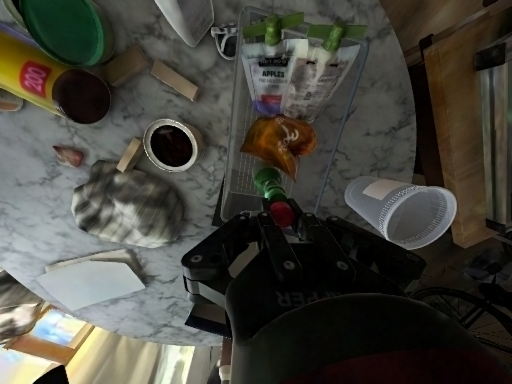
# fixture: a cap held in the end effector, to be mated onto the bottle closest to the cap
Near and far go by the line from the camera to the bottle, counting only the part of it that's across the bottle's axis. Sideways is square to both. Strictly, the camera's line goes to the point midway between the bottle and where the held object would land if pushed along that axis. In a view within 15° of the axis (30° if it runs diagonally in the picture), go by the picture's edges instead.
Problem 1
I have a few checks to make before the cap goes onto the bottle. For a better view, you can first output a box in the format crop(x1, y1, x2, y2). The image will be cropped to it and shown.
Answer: crop(230, 150, 330, 250)
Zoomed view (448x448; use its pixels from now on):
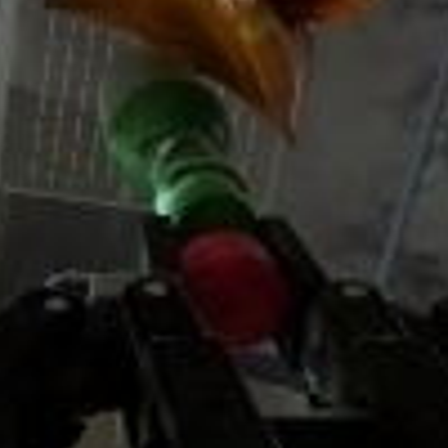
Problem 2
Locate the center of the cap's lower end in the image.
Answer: (220, 278)
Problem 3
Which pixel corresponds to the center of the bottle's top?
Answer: (216, 232)
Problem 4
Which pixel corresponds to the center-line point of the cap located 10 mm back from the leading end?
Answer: (230, 299)
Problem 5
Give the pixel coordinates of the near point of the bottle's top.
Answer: (199, 197)
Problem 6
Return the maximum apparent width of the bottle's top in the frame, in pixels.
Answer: 84
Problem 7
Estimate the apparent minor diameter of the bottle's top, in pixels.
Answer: 75
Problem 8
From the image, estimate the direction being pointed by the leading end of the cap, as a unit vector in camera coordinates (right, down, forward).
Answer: [-0.06, -0.33, 0.94]
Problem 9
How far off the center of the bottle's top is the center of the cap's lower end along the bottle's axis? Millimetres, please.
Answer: Hard to tell at this size: about 8 to 26 mm. A closer look would settle it.
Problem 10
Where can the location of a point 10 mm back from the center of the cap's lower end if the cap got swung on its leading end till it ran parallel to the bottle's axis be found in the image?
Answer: (230, 299)
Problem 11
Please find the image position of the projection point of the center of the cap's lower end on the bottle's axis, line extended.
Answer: (231, 261)
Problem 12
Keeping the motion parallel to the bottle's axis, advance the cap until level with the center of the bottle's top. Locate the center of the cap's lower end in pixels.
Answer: (206, 247)
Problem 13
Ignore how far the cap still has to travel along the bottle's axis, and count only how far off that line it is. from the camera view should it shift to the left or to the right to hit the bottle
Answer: to the right
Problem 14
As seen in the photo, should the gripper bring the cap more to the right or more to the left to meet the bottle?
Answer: It should bring it more to the right.
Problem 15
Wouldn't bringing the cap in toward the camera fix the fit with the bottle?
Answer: Yes
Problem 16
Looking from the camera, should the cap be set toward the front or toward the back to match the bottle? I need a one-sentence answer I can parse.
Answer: It should be set toward the front.
